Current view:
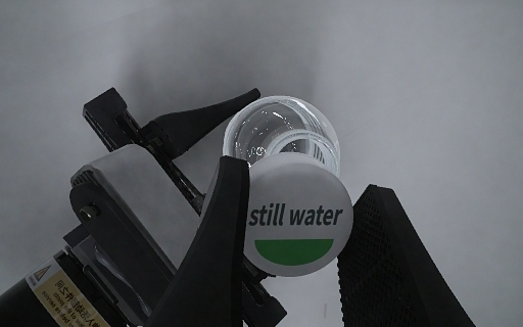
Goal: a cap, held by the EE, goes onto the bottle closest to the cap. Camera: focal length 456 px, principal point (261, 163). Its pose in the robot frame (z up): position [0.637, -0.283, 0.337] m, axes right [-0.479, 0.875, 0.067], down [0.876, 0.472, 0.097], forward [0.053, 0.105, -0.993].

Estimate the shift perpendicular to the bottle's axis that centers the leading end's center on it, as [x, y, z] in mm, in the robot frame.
[-10.8, 6.3, 0.0]
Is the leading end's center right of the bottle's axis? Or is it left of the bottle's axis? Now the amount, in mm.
Left, 11 mm
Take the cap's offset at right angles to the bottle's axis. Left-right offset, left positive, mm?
11 mm
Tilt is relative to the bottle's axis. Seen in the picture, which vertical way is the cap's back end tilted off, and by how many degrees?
Down, 9°
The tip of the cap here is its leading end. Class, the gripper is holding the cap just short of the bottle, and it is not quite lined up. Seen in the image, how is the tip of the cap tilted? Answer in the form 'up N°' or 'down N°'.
up 9°
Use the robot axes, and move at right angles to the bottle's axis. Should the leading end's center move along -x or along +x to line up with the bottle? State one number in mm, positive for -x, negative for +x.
11
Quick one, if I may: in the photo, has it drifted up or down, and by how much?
Down, 6 mm
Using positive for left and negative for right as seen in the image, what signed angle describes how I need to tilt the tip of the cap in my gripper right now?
-5°
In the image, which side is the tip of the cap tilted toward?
Left
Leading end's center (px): (286, 207)
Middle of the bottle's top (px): (304, 169)
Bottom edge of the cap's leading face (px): (284, 259)
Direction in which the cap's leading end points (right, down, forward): [-0.15, -0.25, 0.96]
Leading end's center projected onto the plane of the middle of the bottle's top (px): (274, 187)
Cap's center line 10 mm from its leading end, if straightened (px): (291, 214)
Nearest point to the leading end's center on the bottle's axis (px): (325, 183)
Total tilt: 10 degrees
